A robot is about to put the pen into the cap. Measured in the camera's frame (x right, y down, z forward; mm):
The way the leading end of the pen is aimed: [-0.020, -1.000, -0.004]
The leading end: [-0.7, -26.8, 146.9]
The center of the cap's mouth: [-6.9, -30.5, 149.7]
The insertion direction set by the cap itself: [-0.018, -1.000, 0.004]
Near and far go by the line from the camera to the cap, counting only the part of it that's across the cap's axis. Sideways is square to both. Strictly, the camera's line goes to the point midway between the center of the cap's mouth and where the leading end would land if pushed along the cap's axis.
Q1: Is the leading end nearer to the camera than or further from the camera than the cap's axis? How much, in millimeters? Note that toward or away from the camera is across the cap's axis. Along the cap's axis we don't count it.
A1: 3 mm nearer
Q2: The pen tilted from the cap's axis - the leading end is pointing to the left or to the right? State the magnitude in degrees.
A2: 0°
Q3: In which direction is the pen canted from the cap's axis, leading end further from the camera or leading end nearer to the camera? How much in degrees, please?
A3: 0°
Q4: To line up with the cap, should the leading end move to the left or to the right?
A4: Left
